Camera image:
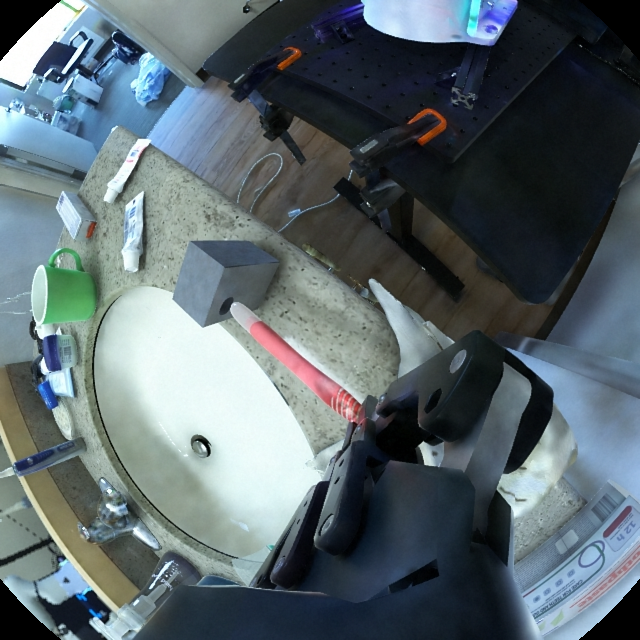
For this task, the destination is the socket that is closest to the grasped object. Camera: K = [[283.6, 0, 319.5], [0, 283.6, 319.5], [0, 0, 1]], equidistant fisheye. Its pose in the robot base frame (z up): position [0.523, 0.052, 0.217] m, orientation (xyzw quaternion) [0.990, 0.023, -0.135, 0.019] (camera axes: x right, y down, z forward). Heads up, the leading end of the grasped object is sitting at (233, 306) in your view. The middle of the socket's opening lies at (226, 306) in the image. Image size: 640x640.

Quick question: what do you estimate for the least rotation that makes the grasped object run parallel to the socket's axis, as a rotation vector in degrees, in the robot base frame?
[8, 13, -2]

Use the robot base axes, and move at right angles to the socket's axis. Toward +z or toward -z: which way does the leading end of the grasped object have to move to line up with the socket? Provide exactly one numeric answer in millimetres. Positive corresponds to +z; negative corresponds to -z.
+1.1

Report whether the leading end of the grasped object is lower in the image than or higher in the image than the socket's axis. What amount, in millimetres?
Higher, 3.1 mm

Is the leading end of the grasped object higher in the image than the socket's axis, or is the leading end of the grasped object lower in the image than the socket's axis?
Higher

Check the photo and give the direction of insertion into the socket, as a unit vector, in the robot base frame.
[-0.85, 0.53, 0.00]

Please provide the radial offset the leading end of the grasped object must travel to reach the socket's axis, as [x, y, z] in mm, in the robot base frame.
[-1.5, -2.5, 1.1]

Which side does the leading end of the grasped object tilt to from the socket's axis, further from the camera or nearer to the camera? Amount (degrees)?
Further, 15.0°
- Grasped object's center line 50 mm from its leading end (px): (279, 348)
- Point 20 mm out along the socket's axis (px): (246, 322)
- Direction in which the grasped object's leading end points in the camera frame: [-0.72, -0.53, 0.45]
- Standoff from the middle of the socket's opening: 4.2 mm
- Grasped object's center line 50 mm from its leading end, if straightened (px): (287, 349)
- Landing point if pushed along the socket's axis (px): (229, 302)
